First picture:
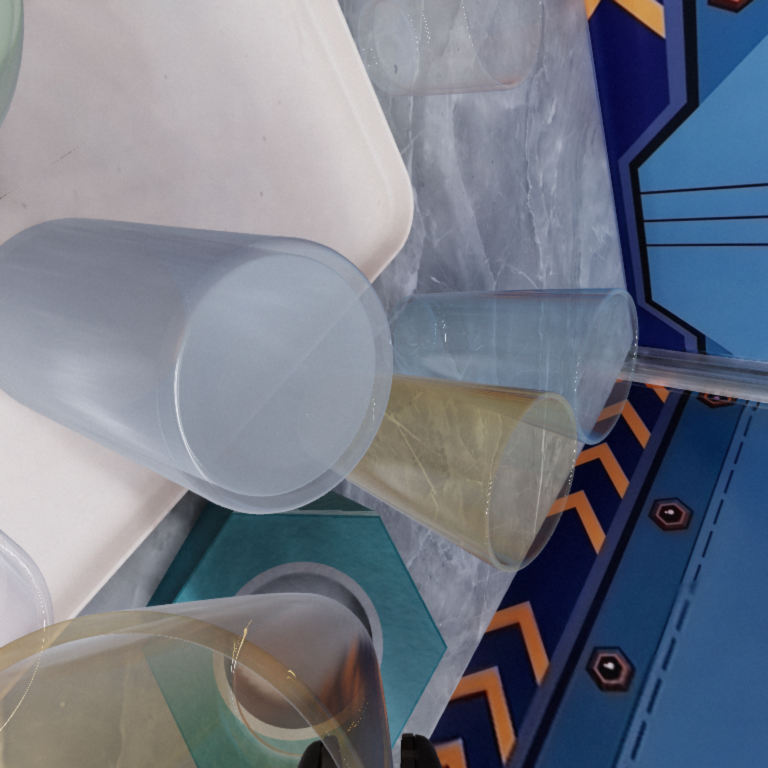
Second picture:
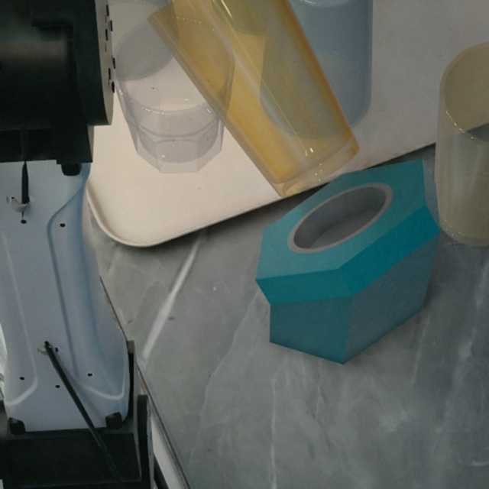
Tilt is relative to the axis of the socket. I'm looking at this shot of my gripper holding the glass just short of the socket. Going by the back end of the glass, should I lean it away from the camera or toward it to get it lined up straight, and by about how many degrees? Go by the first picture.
Away from the camera, 7°

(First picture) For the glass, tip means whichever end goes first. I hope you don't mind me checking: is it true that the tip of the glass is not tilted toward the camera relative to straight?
Yes

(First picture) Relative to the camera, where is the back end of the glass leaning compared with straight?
Toward the camera

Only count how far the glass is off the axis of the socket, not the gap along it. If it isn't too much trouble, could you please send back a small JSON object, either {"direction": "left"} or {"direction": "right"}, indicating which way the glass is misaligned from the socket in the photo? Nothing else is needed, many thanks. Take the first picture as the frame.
{"direction": "right"}

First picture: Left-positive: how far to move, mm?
3 mm

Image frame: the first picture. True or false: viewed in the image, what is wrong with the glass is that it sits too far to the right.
True

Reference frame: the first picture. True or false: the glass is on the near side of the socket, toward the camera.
True

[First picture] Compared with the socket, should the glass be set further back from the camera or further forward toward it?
Further back

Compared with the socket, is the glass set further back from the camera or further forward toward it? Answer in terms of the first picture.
Further forward

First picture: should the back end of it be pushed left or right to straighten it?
right

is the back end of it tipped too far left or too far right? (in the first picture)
left
